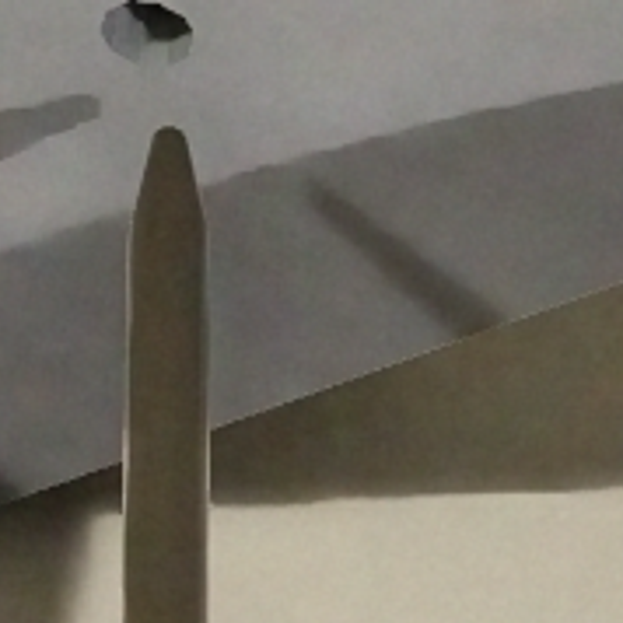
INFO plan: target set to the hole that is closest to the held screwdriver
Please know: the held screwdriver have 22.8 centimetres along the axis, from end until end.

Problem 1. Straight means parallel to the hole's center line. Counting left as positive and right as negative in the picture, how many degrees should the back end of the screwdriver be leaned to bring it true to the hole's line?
5.2°
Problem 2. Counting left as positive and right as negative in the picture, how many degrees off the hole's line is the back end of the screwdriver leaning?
-5.2°
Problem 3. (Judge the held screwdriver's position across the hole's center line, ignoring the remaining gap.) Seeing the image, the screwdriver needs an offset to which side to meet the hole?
The left
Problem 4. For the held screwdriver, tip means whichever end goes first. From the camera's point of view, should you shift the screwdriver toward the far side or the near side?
The near side
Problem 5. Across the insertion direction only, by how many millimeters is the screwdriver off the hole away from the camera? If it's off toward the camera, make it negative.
+2.7 mm
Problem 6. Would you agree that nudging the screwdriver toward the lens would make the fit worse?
No
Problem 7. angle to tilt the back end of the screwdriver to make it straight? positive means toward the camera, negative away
-11.5°
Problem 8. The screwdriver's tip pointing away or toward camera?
away
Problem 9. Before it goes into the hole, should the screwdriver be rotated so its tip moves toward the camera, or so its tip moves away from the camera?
It should be rotated so its tip moves toward the camera.
